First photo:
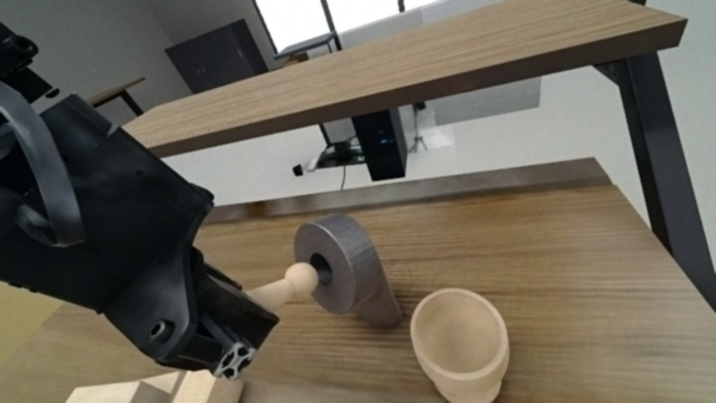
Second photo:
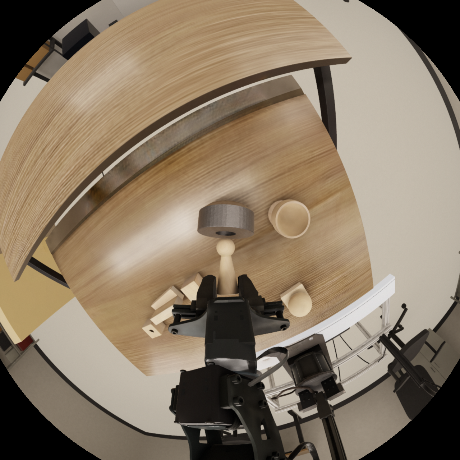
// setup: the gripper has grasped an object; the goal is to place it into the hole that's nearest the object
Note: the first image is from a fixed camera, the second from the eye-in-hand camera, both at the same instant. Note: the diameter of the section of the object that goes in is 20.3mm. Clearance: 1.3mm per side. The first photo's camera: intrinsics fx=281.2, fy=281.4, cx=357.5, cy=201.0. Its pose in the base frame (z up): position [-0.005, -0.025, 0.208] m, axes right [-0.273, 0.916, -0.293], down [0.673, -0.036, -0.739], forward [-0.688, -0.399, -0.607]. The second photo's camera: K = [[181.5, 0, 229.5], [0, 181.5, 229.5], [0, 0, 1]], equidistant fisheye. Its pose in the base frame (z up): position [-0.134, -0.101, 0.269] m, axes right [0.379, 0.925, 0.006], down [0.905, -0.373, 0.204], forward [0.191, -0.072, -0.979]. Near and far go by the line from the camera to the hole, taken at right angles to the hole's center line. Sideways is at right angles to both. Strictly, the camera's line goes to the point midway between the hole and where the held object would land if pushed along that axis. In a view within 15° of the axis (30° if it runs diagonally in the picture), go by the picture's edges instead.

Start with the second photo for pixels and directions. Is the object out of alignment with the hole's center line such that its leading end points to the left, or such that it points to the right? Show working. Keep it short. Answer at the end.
Leading end at [225, 238]
50 mm back along its center line: [227, 284]
If it were straight, that would be at [222, 284]
The difference has a component of 4.5 px to the right
At about 0.94 px/mm, that's 4.5 / 0.94 = 4.8 mm
Its rear end leans asin(4.8 / 50) = 6° that way, so its leading end points to the left
Answer: Left
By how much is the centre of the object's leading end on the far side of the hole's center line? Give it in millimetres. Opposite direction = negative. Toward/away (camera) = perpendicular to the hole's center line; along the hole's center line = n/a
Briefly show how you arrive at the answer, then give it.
The second photo: leading end at [225, 238], hole at [225, 233]
The first photo: leading end at [313, 272], hole at [321, 269]
Let g be the gap along the axis, d the offset away from the second photo's camera, and s the offset to the right in the second photo
s ≈ -0.2 mm
In the second photo it looks 5.3 mm out along the axis: 0.98 g + 0.21 d = 5.3
In the first photo it looks -0.6 mm across the axis (down is positive): 0.76 d + 0.65 s = -0.6
Solving: g = 5.5 mm, d = -0.6 mm
Answer: -0.6
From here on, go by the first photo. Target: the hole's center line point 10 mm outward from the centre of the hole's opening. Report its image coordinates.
[308, 276]
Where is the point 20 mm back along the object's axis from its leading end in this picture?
[288, 287]
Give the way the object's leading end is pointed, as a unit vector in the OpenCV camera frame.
[0.63, -0.26, 0.73]
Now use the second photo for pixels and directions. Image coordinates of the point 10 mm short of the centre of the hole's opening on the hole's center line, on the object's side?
[225, 242]
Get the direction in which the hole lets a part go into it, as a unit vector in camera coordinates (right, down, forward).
[0.05, -0.97, 0.23]
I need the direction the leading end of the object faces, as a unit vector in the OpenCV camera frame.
[-0.05, -0.97, 0.24]
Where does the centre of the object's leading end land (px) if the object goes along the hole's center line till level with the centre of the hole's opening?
[225, 233]
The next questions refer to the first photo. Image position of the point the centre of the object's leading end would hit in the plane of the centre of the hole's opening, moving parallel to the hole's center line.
[320, 268]
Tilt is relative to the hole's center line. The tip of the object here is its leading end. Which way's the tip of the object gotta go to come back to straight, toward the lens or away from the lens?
Toward
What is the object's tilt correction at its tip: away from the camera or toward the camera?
The tip needs 5° toward the camera.
